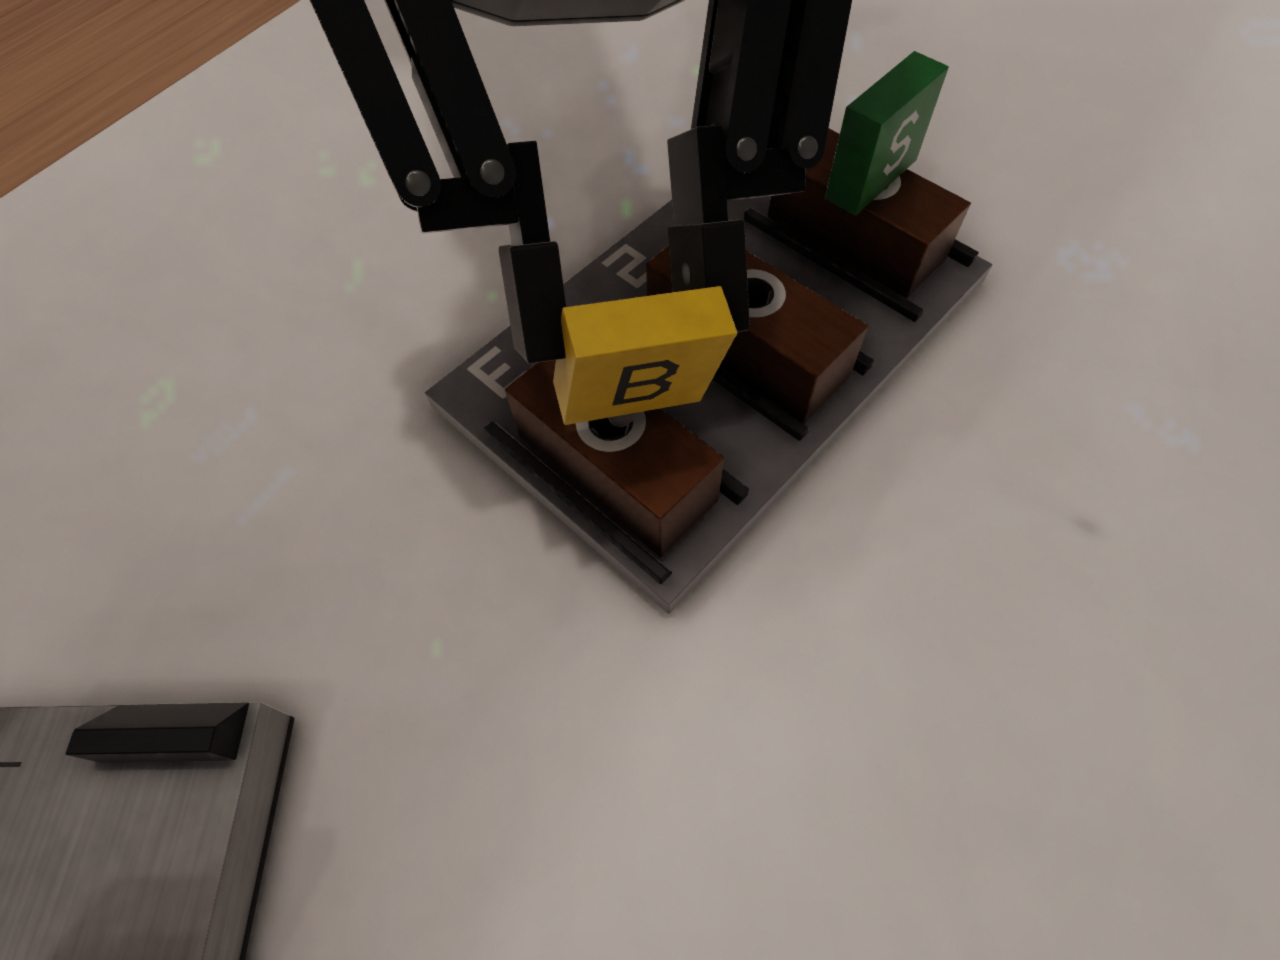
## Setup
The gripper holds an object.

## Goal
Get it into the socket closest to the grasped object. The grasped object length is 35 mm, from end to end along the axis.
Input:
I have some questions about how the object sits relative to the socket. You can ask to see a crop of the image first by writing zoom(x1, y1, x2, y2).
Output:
zoom(510, 270, 700, 460)
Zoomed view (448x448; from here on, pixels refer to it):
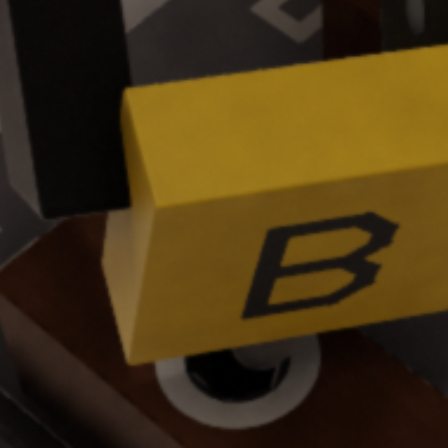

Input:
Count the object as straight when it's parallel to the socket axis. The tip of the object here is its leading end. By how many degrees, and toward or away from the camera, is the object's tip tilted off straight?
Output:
9.5 degrees, away from the camera.

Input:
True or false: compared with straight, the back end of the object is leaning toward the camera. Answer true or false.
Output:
true

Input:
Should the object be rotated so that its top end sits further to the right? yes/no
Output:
no

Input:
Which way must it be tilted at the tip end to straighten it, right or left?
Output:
right

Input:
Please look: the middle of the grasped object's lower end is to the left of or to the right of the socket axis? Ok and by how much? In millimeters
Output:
1.8 mm right

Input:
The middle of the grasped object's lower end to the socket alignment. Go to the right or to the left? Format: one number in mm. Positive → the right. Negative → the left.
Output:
-1.8

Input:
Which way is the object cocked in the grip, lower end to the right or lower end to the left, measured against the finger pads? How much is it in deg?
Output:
0.6 degrees left

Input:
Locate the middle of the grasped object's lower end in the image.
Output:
(257, 346)

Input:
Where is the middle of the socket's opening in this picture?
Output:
(237, 357)

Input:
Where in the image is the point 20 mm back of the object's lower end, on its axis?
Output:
(296, 230)

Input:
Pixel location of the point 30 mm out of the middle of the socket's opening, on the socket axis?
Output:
(210, 119)

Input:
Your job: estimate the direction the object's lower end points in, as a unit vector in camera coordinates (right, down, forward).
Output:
[-0.17, 0.34, 0.92]

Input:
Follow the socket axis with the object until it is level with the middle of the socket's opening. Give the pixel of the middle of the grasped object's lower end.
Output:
(259, 360)

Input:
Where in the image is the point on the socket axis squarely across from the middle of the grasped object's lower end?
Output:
(235, 343)

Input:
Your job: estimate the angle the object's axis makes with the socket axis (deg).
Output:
14.0
